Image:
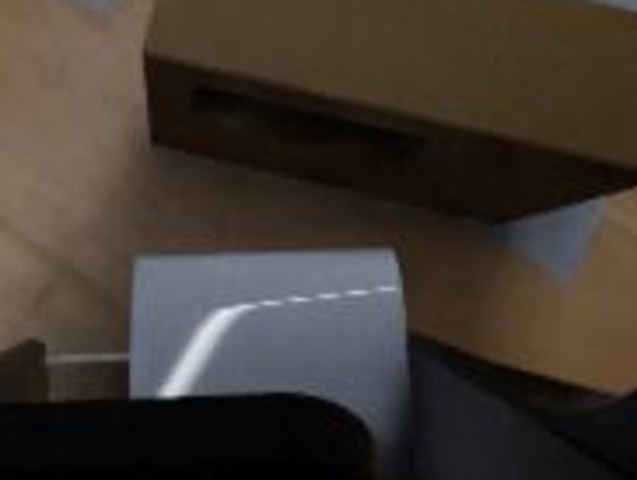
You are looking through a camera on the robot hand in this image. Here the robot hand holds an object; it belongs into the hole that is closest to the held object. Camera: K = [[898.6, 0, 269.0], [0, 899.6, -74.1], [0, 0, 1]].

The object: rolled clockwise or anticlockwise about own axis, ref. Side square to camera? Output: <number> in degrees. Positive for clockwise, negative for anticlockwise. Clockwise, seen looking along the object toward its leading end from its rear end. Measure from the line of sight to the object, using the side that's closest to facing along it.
3

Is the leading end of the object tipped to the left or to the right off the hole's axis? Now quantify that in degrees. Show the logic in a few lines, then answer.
Leading end at x=263, y=254
10 mm back along its center line: x=265, y=318
If it were straight, that would be at x=250, y=317
The difference has a component of 14.6 px to the right
At about 6.1 px/mm, that's 14.6 / 6.1 = 2.4 mm
Its rear end leans asin(2.4 / 10) = 14° that way, so its leading end points to the left
So: left, 14 deg
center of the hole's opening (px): x=301, y=127
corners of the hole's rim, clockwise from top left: x=192, y=84, x=432, y=140, x=395, y=165, x=189, y=117
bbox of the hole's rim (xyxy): [189, 84, 432, 165]
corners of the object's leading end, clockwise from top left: x=134, y=254, x=395, y=245, x=375, y=253, x=144, y=261
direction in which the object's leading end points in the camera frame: [-0.04, -0.92, 0.40]
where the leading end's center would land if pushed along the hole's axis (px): x=290, y=118
